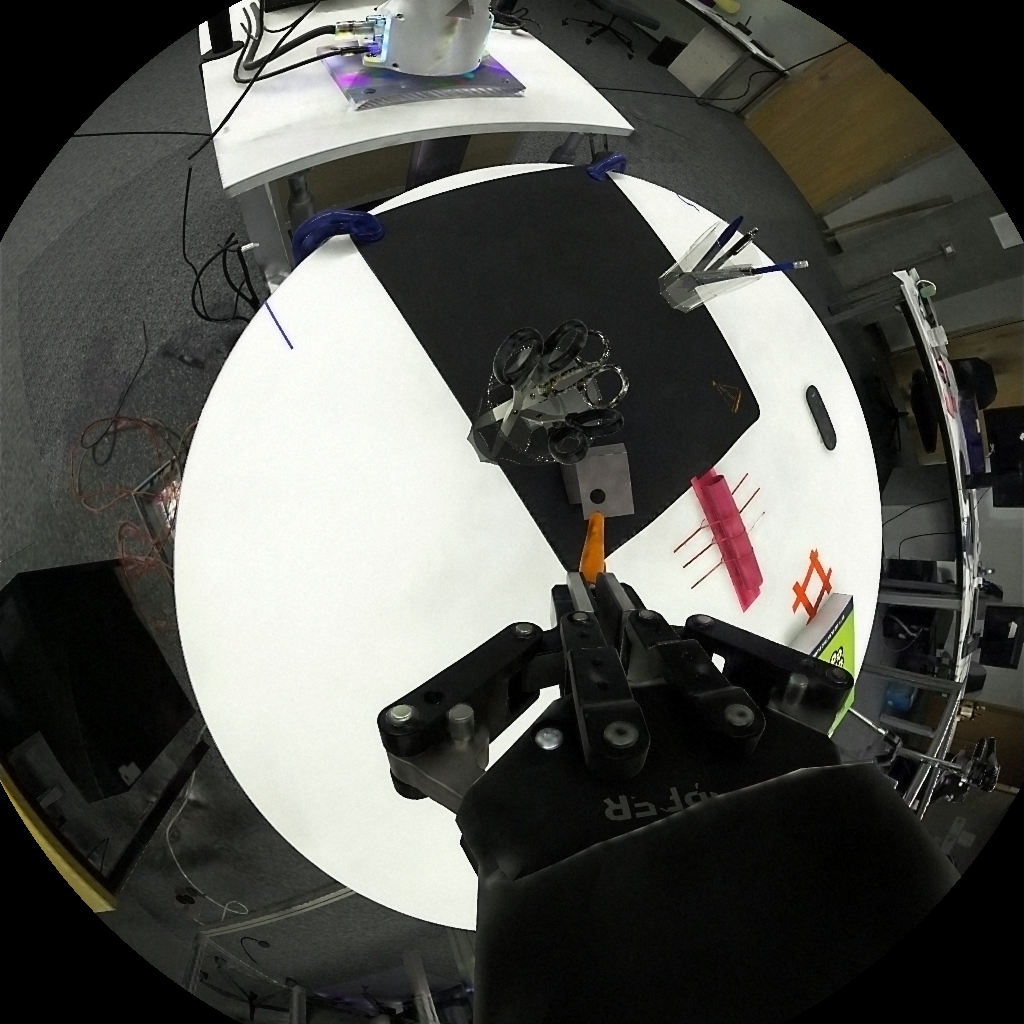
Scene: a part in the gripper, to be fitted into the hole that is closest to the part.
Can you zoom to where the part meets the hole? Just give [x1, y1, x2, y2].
[540, 470, 640, 570]
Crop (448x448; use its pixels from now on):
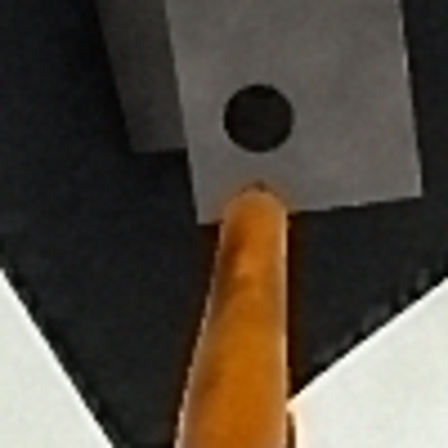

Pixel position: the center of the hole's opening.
(258, 119)

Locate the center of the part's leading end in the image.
(258, 186)

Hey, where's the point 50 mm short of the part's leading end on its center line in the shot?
(249, 294)

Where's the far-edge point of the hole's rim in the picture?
(256, 153)

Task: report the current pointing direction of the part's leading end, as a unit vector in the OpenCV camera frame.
[0.23, -0.29, 0.93]

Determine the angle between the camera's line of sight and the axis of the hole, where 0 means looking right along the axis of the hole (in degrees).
15 deg

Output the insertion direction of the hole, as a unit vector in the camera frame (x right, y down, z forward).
[0.22, -0.30, 0.93]

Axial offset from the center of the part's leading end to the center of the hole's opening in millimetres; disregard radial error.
Hard to tell at this size: roughly 0 to 30 mm. A closer look would settle it.

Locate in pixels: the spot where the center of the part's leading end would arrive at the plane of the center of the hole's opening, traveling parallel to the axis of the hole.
(259, 165)

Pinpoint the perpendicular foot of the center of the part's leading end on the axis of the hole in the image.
(257, 138)

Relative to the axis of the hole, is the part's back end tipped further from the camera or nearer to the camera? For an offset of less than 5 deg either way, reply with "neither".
neither

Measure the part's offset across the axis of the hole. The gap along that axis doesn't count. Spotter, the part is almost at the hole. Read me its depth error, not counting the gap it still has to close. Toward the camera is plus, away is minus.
-8 mm

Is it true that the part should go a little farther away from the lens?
No

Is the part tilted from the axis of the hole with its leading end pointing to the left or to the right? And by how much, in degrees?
0 deg

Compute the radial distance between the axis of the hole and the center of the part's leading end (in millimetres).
8 mm
